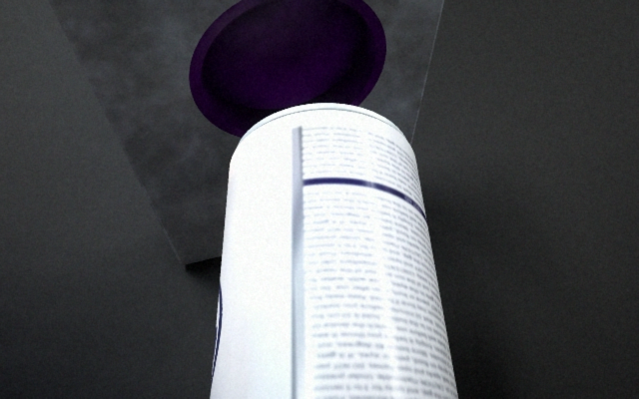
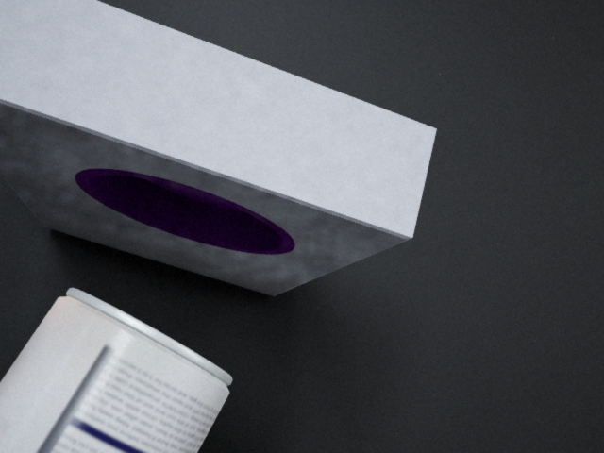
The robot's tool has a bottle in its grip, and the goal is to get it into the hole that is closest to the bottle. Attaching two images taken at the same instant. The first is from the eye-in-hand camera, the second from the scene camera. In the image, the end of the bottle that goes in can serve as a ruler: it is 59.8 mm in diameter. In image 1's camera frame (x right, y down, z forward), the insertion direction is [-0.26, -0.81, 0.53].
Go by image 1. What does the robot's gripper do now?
Tilt the bottle's back end 13° right and 4° away from the camera, pivoting on its leading end. Move the bottle 6.5 mm toward the camera. Then push it straight in.
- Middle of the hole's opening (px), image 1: (291,73)
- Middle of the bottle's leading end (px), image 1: (322,165)
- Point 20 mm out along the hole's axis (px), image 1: (305,114)
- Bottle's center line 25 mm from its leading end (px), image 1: (325,230)
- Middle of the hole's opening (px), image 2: (187,217)
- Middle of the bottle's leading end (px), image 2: (153,333)
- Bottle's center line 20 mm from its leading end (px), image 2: (117,392)
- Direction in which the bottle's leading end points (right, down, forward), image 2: [0.46, -0.83, 0.32]
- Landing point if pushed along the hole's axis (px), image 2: (190,222)
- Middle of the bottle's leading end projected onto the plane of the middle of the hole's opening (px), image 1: (295,86)
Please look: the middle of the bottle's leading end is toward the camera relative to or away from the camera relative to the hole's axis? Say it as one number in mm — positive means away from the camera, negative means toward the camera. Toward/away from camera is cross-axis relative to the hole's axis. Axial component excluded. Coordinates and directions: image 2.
+6.3
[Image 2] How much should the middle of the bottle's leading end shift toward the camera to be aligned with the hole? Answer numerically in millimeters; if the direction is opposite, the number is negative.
+6.3
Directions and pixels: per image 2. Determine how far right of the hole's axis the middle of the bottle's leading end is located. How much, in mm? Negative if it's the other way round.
+1.3
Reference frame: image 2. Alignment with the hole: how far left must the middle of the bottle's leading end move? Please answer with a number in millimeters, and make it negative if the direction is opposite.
+1.3
